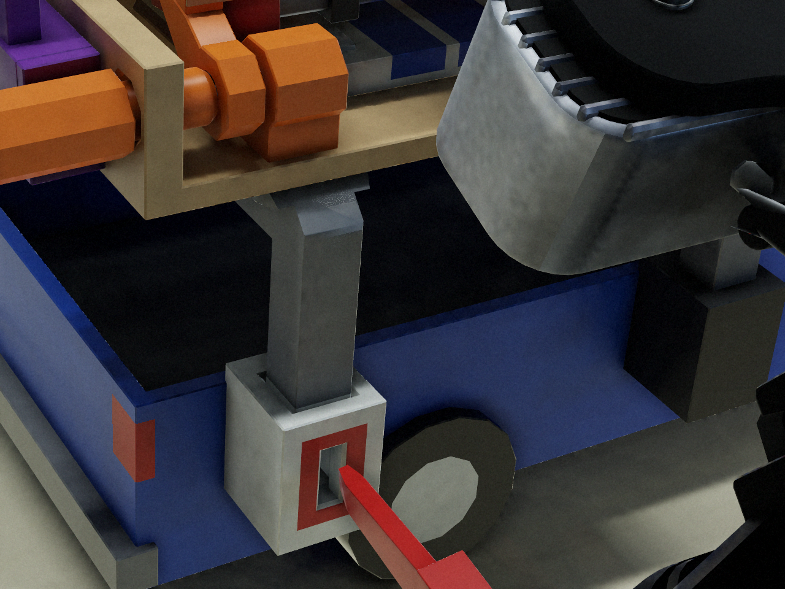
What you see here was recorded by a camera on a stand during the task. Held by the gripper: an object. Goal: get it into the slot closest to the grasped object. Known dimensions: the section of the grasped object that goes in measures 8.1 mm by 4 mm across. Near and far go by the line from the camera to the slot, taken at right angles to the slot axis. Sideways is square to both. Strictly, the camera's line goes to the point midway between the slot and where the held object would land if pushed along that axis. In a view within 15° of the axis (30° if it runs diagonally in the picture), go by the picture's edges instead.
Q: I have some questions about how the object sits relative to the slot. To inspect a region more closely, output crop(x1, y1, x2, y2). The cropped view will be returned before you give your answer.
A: crop(260, 379, 470, 589)
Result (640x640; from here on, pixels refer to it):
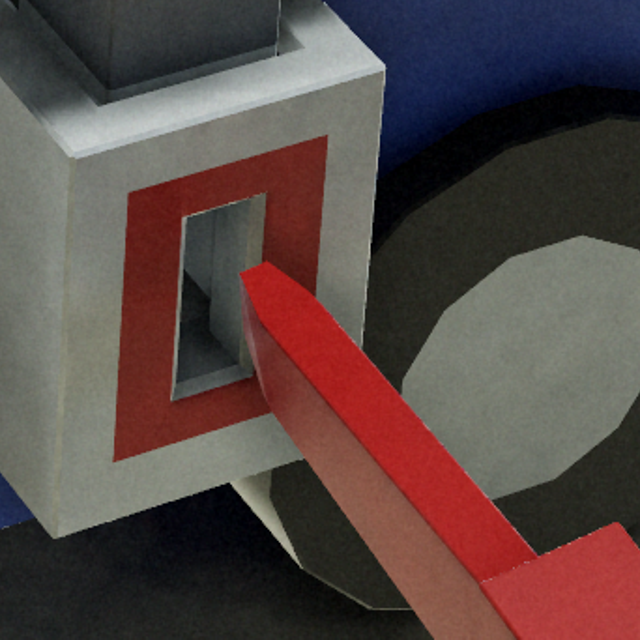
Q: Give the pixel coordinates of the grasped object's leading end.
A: (254, 297)
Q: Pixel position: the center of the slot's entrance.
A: (218, 297)
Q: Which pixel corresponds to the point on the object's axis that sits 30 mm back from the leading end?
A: (493, 627)
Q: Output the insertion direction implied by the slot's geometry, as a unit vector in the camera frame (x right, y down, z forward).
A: [-0.50, -0.50, 0.71]
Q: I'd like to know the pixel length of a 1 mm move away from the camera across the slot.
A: 10.8
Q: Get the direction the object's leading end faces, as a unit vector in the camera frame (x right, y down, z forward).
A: [-0.48, -0.56, 0.67]
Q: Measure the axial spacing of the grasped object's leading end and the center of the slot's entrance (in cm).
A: 0.4 cm
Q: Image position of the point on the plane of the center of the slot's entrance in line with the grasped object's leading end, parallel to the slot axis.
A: (224, 263)
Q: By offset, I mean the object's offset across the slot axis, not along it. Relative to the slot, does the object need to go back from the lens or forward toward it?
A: Back from the lens, 2 mm.
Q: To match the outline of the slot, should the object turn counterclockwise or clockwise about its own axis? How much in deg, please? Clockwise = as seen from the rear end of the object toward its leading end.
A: Clockwise, 11°
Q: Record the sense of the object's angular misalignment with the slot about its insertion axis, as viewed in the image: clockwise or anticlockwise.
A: anticlockwise
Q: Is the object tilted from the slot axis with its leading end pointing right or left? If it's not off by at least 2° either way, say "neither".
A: Right
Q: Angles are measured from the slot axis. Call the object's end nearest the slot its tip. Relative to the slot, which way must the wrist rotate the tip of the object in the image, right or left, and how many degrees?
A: Left, 3 degrees
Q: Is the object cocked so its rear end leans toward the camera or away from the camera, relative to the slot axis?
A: Away
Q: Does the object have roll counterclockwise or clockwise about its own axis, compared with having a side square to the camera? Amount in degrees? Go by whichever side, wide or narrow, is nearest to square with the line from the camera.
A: Clockwise, 21°
